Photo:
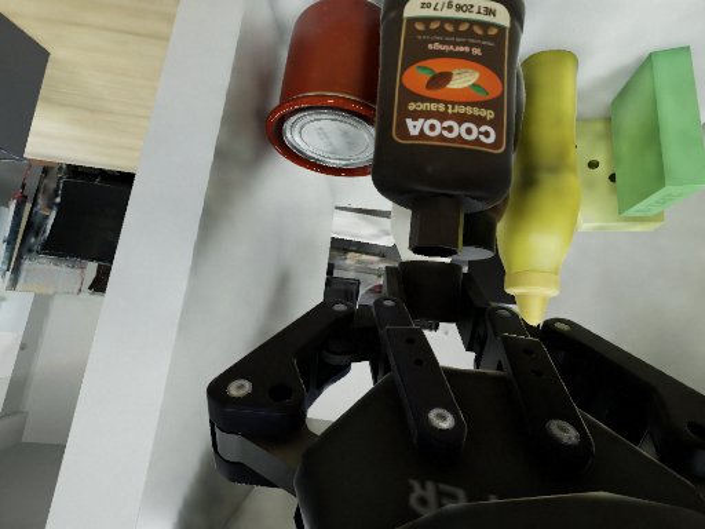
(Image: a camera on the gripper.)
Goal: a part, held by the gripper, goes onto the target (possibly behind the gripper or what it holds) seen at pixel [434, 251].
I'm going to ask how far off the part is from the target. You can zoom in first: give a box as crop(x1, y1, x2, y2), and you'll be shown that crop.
crop(380, 210, 520, 350)
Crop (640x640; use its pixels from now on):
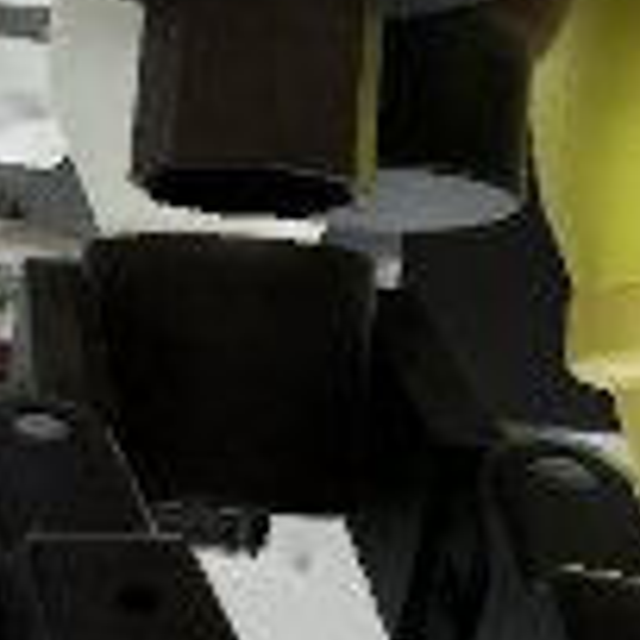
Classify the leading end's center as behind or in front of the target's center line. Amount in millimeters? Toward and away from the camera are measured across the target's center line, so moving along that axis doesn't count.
Can't tell exactly from this view: probably between 6.0 mm in front and 6.0 mm behind. I'd look again from closer, or from another side.
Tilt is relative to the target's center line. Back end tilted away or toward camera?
away
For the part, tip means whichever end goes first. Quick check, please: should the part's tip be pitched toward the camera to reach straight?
No
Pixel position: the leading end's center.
(226, 252)
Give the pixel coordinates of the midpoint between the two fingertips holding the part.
(200, 354)
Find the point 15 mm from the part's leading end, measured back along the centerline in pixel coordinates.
(216, 394)
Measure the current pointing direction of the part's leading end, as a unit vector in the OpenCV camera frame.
[0.09, -0.99, 0.11]
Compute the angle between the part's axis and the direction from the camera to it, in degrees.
83°
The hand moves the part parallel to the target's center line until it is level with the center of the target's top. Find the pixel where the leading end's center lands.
(230, 193)
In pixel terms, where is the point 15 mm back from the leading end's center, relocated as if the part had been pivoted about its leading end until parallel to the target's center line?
(215, 393)
